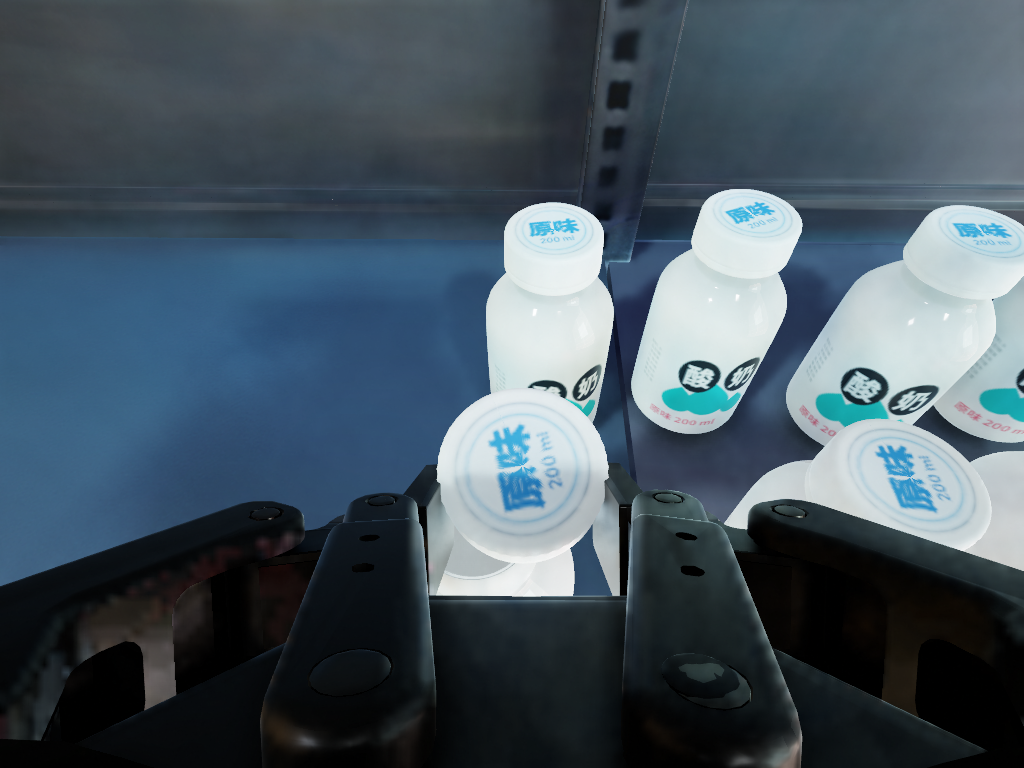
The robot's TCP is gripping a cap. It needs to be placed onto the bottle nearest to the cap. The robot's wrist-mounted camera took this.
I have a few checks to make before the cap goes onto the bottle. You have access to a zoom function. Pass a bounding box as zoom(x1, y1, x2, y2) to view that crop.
zoom(340, 340, 690, 690)
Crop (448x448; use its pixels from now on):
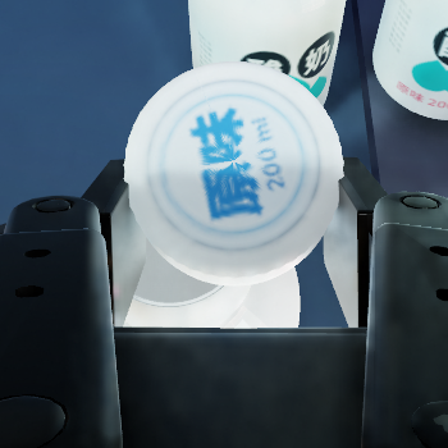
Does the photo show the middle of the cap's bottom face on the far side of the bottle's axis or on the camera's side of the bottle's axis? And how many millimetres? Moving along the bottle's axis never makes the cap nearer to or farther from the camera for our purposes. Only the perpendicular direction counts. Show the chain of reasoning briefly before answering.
Bottom at (233, 180), bottle at (172, 228)
Gap along the axis ≈ 8.5 mm
Pushed straight on, it lands at (233, 199)
Its miss has a component of 23.9 px away from the camera
Scale that way ≈ 4.53 px/mm
Offset = 23.9 / 4.53 = 5.3 mm
=> 5.3 mm to the far side
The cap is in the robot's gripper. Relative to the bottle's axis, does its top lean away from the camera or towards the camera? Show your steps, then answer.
Bottom at (233, 180)
10 mm back along its center line: (233, 169)
If it were straight, that would be at (234, 156)
The difference has a component of 12.4 px towards the camera
At about 4.78 px/mm, that's 12.4 / 4.78 = 2.6 mm
Its top leans asin(2.6 / 10) = 15° that way, so its bottom points away from the camera
=> towards
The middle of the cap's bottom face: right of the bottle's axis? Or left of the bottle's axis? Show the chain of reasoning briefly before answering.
Bottom at (233, 180), bottle at (172, 228)
Gap along the axis ≈ 8.5 mm
Pushed straight on, it lands at (233, 199)
Its miss has a component of 62.8 px right
Scale that way ≈ 4.85 px/mm
Offset = 62.8 / 4.85 = 12.9 mm
=> right
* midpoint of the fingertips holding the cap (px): (234, 205)
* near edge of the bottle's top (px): (175, 312)
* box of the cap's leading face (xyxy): [134, 86, 334, 286]
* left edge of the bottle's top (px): (89, 235)
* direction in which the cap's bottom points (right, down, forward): [0.02, 0.38, 0.93]
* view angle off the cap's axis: 12 degrees
